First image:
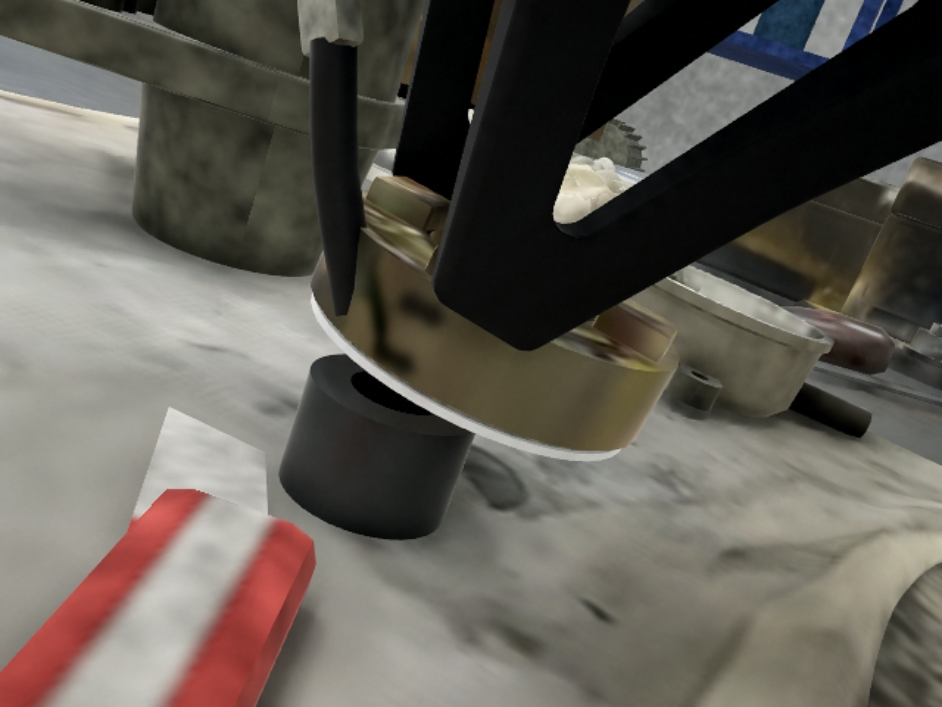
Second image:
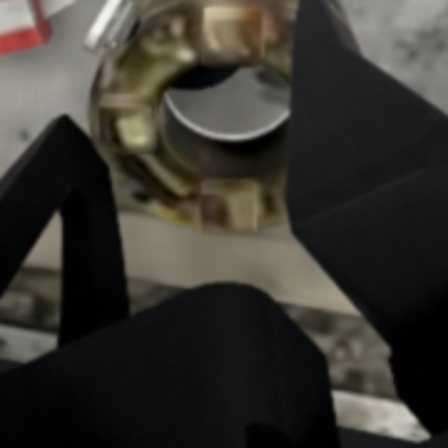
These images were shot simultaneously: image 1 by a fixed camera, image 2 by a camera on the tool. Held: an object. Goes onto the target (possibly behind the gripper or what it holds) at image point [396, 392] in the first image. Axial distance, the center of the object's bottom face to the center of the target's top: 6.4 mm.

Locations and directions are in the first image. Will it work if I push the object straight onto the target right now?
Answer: Not yet. Tilt the object's back end 6° to the left, pivoting on its leading end. Shift the object 9.1 mm to the left and 7.1 mm nearer to the camera. Then push it straight on.
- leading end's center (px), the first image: (472, 360)
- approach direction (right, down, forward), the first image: [-0.33, 0.90, 0.28]
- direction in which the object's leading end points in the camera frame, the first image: [-0.43, 0.85, 0.31]
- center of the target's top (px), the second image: (189, 34)
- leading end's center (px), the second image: (232, 78)
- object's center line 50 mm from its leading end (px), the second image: (225, 252)
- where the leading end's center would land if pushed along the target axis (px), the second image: (232, 64)
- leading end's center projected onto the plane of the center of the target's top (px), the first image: (458, 397)
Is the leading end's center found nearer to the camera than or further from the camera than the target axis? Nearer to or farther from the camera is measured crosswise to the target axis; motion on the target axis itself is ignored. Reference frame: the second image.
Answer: further
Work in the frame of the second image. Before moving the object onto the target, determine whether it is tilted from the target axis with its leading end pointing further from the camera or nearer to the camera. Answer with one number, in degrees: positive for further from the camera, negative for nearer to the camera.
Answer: -6
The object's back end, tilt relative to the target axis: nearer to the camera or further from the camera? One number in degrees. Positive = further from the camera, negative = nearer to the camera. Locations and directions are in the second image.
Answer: 6
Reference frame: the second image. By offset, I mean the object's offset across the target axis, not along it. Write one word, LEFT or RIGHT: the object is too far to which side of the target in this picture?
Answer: RIGHT
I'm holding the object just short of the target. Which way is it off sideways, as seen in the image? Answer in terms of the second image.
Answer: Right.
